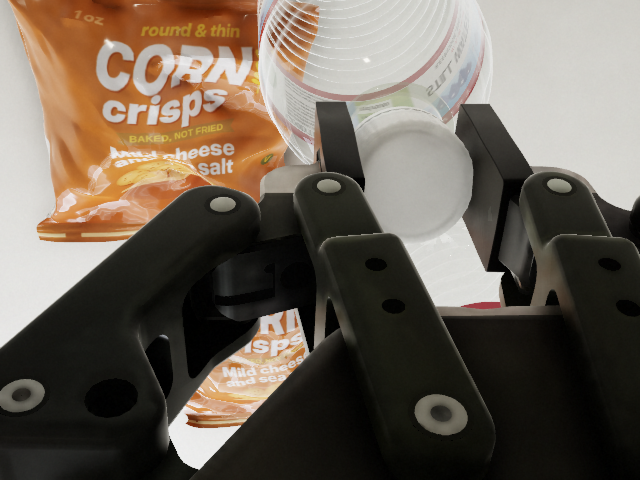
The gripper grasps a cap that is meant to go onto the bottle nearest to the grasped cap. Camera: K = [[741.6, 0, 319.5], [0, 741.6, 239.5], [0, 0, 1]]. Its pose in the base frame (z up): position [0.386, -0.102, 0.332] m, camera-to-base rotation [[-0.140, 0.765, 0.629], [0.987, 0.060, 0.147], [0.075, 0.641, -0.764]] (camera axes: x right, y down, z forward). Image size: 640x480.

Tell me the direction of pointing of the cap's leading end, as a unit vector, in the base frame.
[0.33, 0.05, -0.94]

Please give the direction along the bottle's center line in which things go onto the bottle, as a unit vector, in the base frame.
[0.00, 0.00, -1.00]

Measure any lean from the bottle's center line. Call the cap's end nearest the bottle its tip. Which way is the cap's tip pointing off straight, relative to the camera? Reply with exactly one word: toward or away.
away

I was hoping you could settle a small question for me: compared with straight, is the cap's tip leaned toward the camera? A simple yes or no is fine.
No

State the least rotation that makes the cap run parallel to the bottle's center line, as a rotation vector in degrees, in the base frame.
[-3, 19, 0]

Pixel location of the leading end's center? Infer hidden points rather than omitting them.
(400,167)

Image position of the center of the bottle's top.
(394,140)

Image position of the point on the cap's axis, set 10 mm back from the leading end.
(408,179)

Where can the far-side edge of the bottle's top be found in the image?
(407,187)

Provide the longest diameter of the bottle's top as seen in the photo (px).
124 px

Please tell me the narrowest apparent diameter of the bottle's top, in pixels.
102 px

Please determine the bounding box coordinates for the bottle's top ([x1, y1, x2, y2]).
[333, 85, 455, 190]

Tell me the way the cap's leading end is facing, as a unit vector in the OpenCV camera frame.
[-0.06, -0.35, 0.93]

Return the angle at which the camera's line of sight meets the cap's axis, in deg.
18 degrees

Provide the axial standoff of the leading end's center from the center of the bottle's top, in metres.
0.012 m

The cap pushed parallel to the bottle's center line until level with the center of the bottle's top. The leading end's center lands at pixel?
(392,140)

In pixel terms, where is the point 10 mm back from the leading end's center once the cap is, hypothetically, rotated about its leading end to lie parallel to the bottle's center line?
(407,193)
